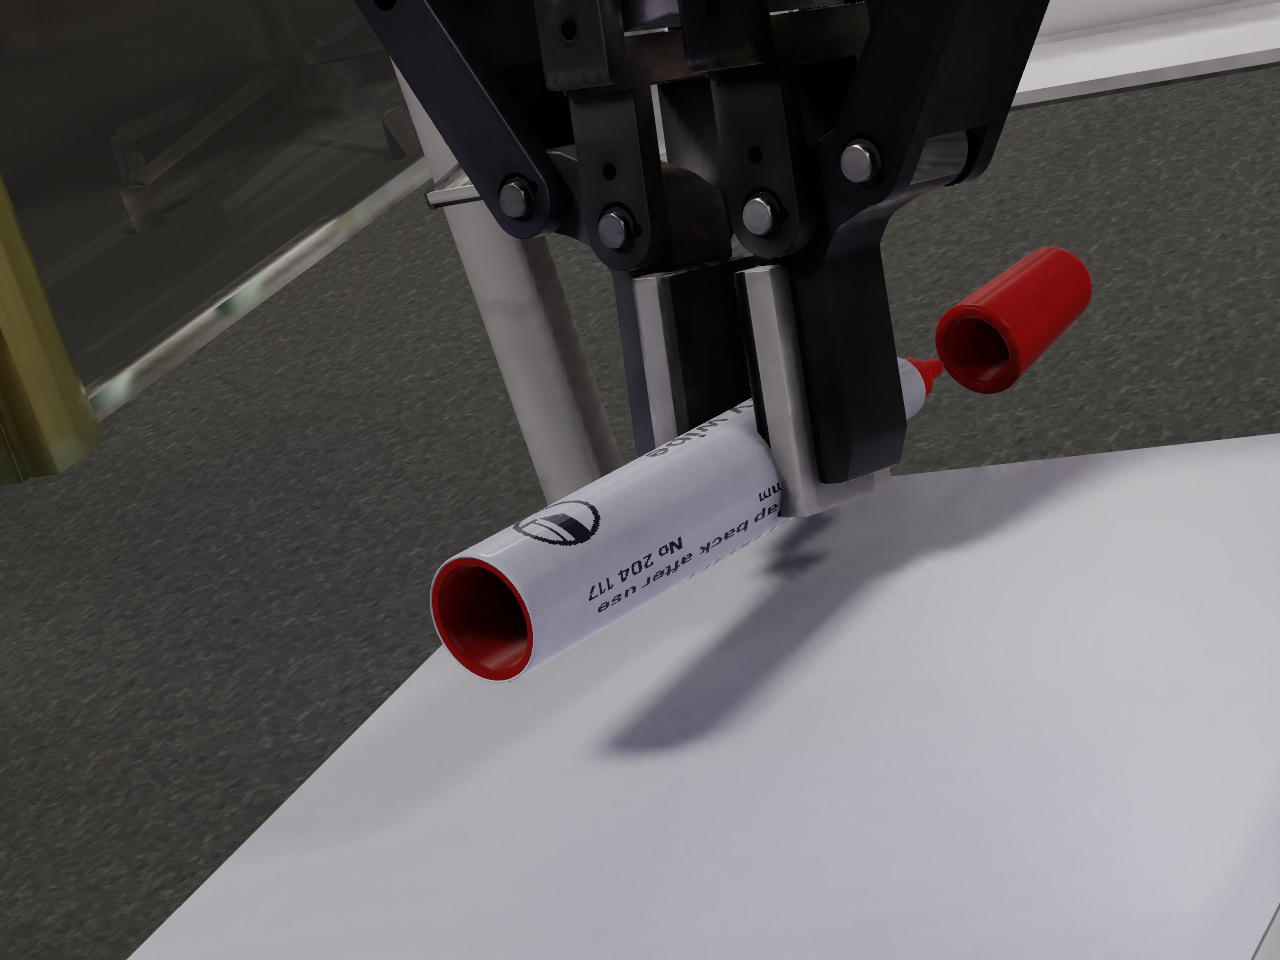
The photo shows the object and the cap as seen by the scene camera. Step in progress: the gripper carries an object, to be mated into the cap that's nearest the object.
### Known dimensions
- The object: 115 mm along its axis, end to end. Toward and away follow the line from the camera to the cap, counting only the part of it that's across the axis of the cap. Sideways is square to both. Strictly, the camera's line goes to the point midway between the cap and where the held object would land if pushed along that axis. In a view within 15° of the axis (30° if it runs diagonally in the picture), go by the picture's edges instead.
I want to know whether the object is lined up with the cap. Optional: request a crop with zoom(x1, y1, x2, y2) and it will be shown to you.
zoom(890, 260, 1050, 420)
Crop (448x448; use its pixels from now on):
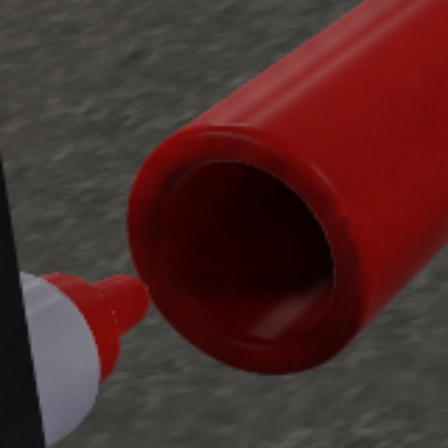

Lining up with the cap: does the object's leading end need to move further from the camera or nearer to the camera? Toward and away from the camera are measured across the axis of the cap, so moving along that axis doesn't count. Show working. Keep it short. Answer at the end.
Leading end at (147, 287), cap at (241, 256)
Gap along the axis ≈ 10.0 mm
Pushed straight in, it lands at (233, 214)
Its miss has a component of 21.2 px nearer to the camera
Scale that way ≈ 13.36 px/mm
Offset = 21.2 / 13.36 = 1.6 mm
Answer: further

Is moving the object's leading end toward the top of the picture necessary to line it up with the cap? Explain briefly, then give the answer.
Leading end at (147, 287), cap at (241, 256)
Gap along the axis ≈ 10.0 mm
Pushed straight in, it lands at (233, 214)
Its miss has a component of 36.8 px toward the top of the picture
Scale that way ≈ 17.28 px/mm
Offset = 36.8 / 17.28 = 2.1 mm
Answer: no
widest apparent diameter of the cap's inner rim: 199 px
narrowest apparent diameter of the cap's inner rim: 153 px
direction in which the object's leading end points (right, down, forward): [0.61, -0.33, 0.72]
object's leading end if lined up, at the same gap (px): (155, 329)
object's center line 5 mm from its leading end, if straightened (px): (103, 324)
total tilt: 7°
